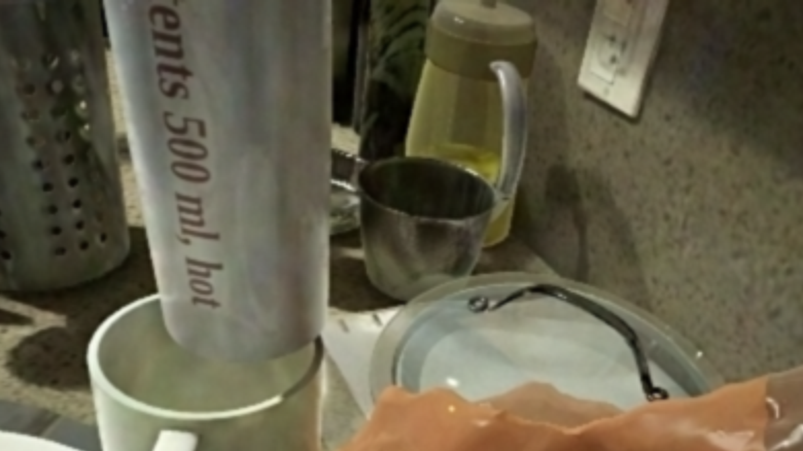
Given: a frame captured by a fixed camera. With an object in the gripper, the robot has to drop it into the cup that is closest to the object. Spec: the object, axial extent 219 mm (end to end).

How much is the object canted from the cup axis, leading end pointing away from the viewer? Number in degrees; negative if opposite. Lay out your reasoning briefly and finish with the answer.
If it were straight, the object would be seen about 56° from end-on
It's seen about 53° from end-on
Its upper end leans 56 - 53 = 3° toward the viewer, so its leading end points away from the viewer
=> 3
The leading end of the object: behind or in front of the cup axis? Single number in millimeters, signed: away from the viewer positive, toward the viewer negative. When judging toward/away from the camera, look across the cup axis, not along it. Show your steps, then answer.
Leading end at [248, 312], cup at [210, 345]
Gap along the axis ≈ 3.3 mm
Pushed straight in, it lands at [248, 318]
Its miss has a component of 26.1 px away from the viewer
Scale that way ≈ 1.34 px/mm
Offset = 26.1 / 1.34 = 19.5 mm
=> 19.5
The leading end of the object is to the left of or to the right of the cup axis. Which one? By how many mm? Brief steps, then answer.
Leading end at [248, 312], cup at [210, 345]
Gap along the axis ≈ 3.3 mm
Pushed straight in, it lands at [248, 318]
Its miss has a component of 38.8 px to the right
Scale that way ≈ 2.43 px/mm
Offset = 38.8 / 2.43 = 16.0 mm
=> 16.0 mm right
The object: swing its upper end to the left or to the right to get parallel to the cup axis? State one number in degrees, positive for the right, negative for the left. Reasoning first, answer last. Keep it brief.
Leading end at [248, 312]
50 mm back along its center line: [239, 213]
If it were straight, that would be at [245, 210]
The difference has a component of 5.8 px to the left
At about 2.6 px/mm, that's 5.8 / 2.6 = 2.2 mm
Its upper end leans asin(2.2 / 50) = 3° that way, so its leading end points to the right
=> 3
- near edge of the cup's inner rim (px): [211, 412]
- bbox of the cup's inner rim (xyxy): [98, 291, 313, 411]
